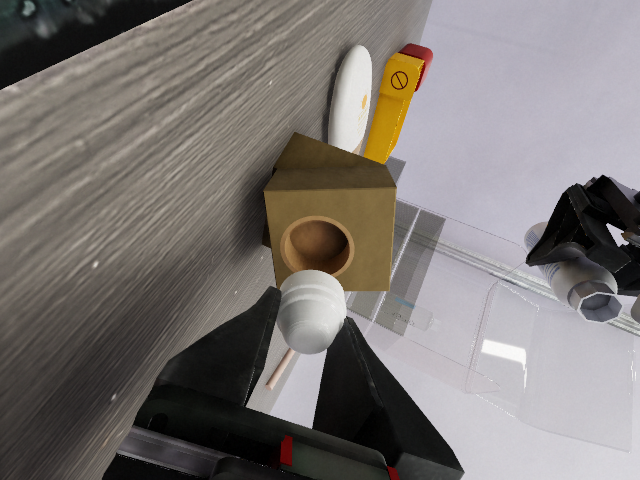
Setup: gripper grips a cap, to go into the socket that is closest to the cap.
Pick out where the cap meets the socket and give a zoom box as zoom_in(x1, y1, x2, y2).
zoom_in(220, 170, 430, 380)
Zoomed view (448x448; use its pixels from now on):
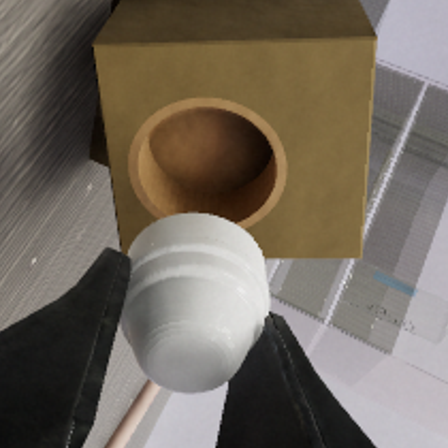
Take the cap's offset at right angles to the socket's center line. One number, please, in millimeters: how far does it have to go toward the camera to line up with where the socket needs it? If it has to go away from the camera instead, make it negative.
+14.1 mm
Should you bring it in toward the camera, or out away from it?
In toward the camera
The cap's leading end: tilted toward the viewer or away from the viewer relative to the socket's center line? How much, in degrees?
toward, 1 degree
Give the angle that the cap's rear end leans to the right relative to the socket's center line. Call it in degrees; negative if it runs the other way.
1
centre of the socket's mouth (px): [207, 170]
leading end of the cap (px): [195, 269]
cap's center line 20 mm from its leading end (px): [190, 328]
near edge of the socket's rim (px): [215, 107]
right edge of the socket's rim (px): [276, 179]
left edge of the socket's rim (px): [138, 161]
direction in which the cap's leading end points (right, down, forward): [0.04, -0.48, 0.88]
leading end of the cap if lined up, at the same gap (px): [200, 221]
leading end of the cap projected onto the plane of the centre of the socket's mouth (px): [202, 214]
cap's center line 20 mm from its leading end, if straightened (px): [188, 327]
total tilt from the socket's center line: 1 degree
